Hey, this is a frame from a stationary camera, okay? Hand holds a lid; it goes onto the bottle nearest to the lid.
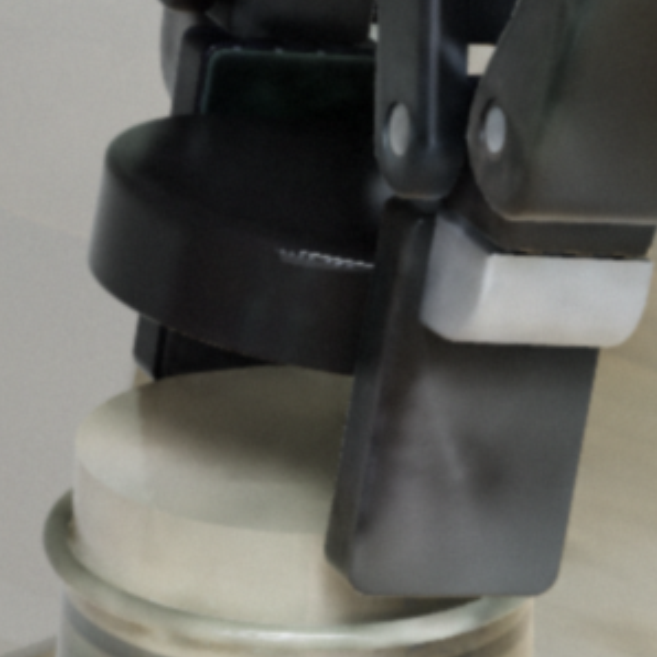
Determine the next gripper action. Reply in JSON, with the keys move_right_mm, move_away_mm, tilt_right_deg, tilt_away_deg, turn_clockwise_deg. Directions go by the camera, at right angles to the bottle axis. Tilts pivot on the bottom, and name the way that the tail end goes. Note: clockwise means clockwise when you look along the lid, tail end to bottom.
{"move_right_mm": -2.9, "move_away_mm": -0.5, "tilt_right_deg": -7, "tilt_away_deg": -3, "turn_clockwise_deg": 0}
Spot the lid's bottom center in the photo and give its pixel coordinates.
(340,298)
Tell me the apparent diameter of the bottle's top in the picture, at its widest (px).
453 px
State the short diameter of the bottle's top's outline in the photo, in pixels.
166 px
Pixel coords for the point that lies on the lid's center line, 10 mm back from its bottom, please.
(357,200)
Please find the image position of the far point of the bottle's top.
(308,365)
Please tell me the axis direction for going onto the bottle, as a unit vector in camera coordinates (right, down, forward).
[-0.07, 0.94, 0.33]
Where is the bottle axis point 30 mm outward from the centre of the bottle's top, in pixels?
(316,157)
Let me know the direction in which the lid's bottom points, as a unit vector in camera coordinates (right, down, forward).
[-0.19, 0.95, 0.26]
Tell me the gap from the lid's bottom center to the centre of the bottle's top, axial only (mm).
15.5 mm
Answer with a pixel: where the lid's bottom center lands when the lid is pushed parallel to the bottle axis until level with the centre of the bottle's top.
(333,445)
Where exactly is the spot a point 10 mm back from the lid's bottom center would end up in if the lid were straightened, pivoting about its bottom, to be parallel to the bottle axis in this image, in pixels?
(344,201)
